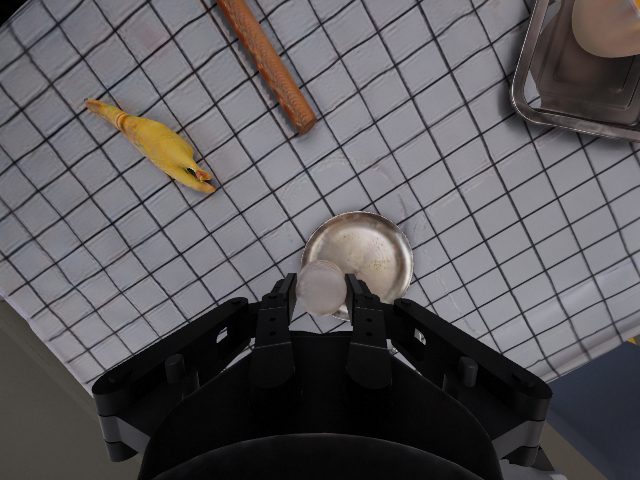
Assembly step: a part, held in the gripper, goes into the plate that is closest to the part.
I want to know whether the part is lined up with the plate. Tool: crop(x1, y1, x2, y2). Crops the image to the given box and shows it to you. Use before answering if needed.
crop(120, 130, 460, 470)
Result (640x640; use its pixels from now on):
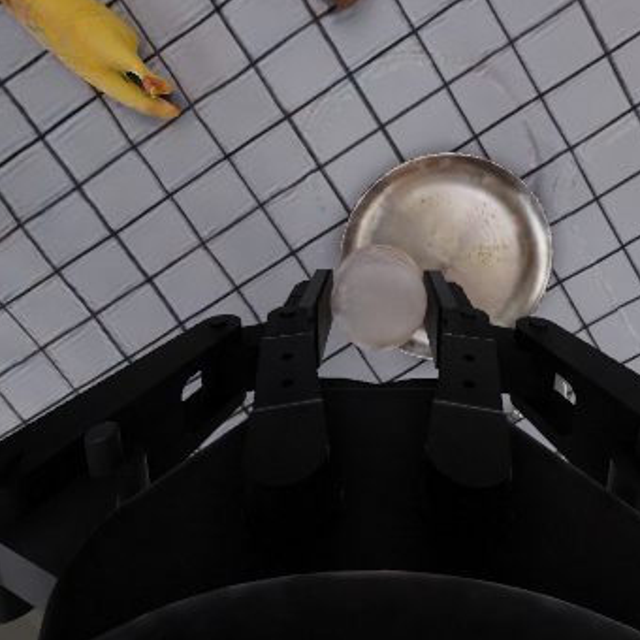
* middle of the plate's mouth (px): (447, 260)
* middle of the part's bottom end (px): (378, 286)
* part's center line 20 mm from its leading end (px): (378, 308)
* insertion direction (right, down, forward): [0.01, -0.15, 0.99]
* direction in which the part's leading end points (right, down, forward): [0.01, -0.19, 0.98]
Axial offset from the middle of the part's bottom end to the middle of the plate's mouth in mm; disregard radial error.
Hard to tell from this far: probably 63 to 89 mm. A closer look would help.
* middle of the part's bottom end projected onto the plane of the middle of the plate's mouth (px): (378, 243)
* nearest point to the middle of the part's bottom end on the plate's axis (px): (480, 312)
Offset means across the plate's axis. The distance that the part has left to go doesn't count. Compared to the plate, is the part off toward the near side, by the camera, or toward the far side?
Toward the near side, 26 mm.
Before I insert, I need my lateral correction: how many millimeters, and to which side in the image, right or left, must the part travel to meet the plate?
38 mm, right
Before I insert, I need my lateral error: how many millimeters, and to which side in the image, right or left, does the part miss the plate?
38 mm, left
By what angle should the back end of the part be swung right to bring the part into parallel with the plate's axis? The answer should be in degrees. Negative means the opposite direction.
+1
